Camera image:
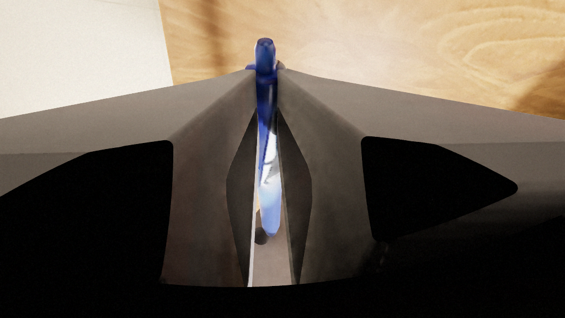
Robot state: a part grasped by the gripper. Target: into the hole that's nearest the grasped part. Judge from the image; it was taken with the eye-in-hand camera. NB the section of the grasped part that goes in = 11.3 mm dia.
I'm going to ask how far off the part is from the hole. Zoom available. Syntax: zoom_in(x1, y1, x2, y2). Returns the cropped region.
zoom_in(220, 180, 320, 280)
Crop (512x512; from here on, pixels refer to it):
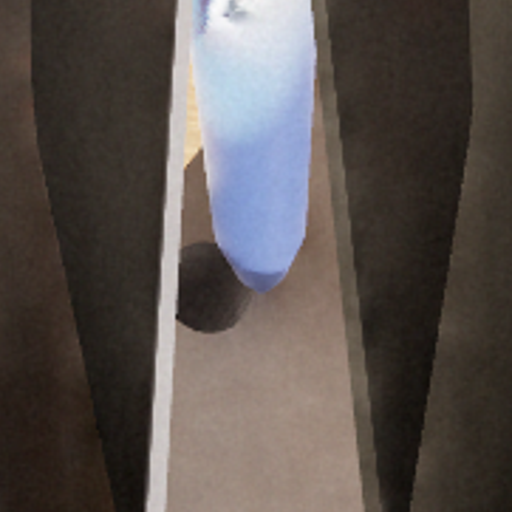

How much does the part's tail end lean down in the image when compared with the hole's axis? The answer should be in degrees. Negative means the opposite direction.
2

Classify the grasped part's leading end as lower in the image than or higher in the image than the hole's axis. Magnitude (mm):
higher, 0.8 mm

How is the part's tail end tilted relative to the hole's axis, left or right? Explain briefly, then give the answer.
Leading end at [262, 284]
50 mm back along its center line: [256, 117]
If it were straight, that would be at [377, 112]
The difference has a component of 118.3 px left
At about 9.28 px/mm, that's 118.3 / 9.28 = 12.7 mm
Its tail end leans asin(12.7 / 50) = 15° that way, so its leading end points right
Answer: left
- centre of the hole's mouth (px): [207, 286]
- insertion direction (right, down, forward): [-0.28, 0.59, 0.76]
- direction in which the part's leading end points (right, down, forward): [-0.02, 0.58, 0.81]

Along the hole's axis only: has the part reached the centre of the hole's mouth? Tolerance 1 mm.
yes
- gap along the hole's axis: 0.5 mm
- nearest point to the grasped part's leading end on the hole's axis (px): [208, 285]
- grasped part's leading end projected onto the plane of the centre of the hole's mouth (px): [261, 286]
